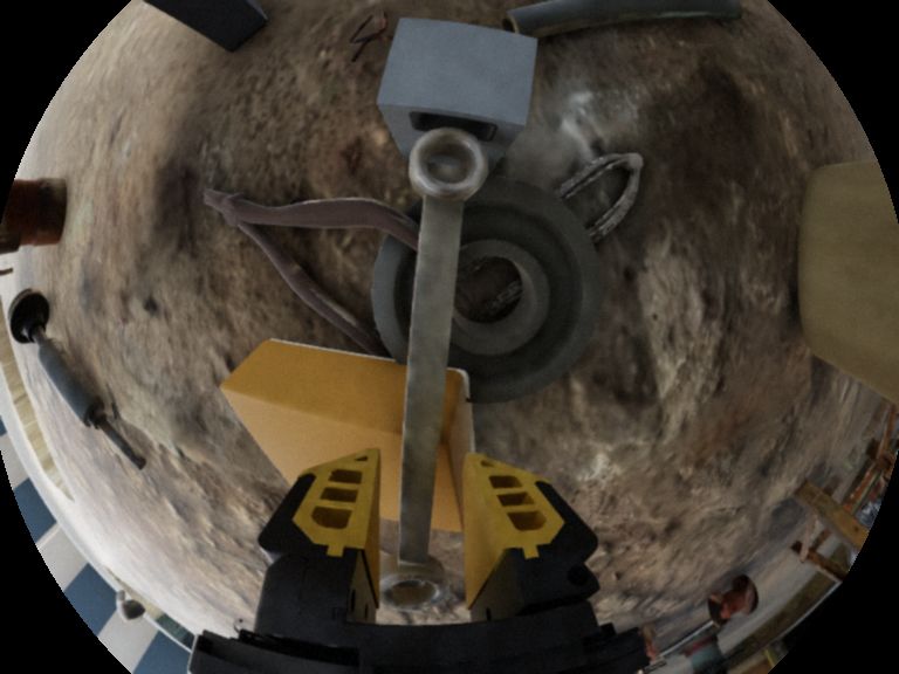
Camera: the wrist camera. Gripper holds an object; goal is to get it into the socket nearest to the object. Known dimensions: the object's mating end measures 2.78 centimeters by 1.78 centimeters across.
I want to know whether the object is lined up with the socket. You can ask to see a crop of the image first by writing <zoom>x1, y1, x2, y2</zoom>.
<zoom>270, 30, 650, 410</zoom>
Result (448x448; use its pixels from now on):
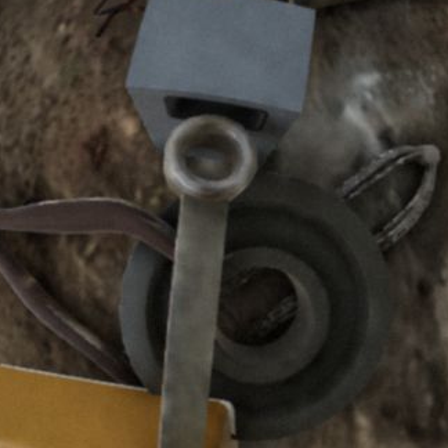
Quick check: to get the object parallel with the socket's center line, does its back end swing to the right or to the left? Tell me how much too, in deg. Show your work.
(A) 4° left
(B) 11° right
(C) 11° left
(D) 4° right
Leading end at (212, 123)
50 mm back along its center line: (198, 273)
If it were straight, that would be at (186, 272)
The difference has a component of 11.6 px to the right
At about 3.24 px/mm, that's 11.6 / 3.24 = 3.6 mm
Its back end leans asin(3.6 / 50) = 4° that way, so its leading end points to the left
Answer: A
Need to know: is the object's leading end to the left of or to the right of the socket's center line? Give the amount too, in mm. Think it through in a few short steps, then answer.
Leading end at (212, 123), socket at (215, 113)
Gap along the axis ≈ 4.6 mm
Pushed straight in, it lands at (214, 110)
Its miss has a component of 1.6 px to the left
Scale that way ≈ 3.1 px/mm
Offset = 1.6 / 3.1 = 0.5 mm
Answer: Left, 0.5 mm
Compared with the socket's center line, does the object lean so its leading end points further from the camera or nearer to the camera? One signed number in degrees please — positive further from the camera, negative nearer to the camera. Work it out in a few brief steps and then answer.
If it were straight, the object would be seen about 71° from end-on
It's seen about 62° from end-on
Its back end leans 71 - 62 = 9° nearer to the camera, so its leading end points further from the camera
Answer: 9
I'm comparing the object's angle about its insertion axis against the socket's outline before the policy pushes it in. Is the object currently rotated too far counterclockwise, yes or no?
No.
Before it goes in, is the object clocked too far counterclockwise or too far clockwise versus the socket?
clockwise
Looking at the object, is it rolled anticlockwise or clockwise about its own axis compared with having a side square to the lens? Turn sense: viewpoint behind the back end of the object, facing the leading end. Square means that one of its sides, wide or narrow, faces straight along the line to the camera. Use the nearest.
Clockwise
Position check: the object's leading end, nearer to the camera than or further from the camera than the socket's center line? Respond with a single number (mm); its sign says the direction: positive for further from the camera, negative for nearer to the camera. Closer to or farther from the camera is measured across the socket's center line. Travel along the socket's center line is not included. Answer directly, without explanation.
-2.5
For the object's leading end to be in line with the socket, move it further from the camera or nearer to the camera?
Further
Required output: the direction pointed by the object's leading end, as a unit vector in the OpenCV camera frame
[0.08, -0.99, -0.15]
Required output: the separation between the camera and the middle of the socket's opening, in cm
13.2 cm
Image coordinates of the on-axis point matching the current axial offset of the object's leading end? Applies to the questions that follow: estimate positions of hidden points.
(213, 126)
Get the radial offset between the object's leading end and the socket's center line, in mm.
2.6 mm
